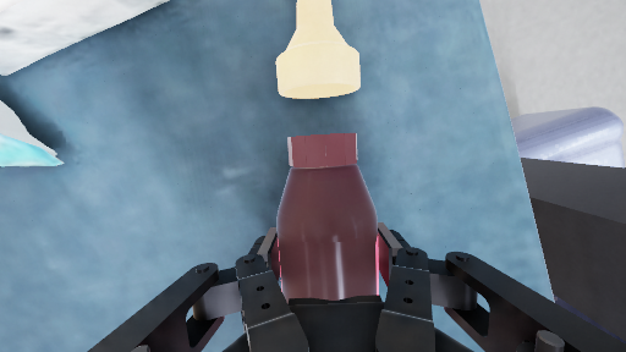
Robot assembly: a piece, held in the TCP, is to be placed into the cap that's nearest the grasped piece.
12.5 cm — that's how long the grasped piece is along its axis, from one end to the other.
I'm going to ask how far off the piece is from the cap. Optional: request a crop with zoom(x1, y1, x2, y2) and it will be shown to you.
zoom(180, 2, 530, 352)
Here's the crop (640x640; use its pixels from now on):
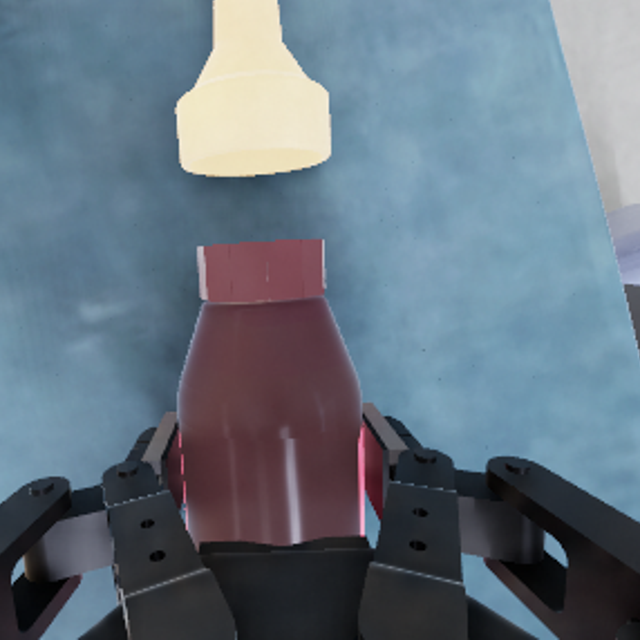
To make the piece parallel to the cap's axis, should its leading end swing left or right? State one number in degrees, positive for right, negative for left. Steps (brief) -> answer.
Leading end at [260, 243]
50 mm back along its center line: [268, 406]
If it were straight, that would be at [270, 405]
The difference has a component of 1.9 px left
At about 3.22 px/mm, that's 1.9 / 3.22 = 0.6 mm
Its back end leans asin(0.6 / 50) = 1° that way, so its leading end points right
Answer: -1
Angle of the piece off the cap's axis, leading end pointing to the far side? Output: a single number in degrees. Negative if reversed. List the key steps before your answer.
If it were straight, the piece would be seen about 90° from end-on
It's seen about 88° from end-on
Its back end leans 90 - 88 = 2° to the near side, so its leading end points to the far side
Answer: 2
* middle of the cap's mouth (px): [255, 163]
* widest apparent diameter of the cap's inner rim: 133 px
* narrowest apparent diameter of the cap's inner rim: 25 px
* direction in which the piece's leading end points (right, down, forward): [-0.06, -0.99, -0.14]
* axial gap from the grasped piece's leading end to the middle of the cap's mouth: 22.9 mm
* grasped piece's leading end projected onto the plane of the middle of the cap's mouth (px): [255, 161]
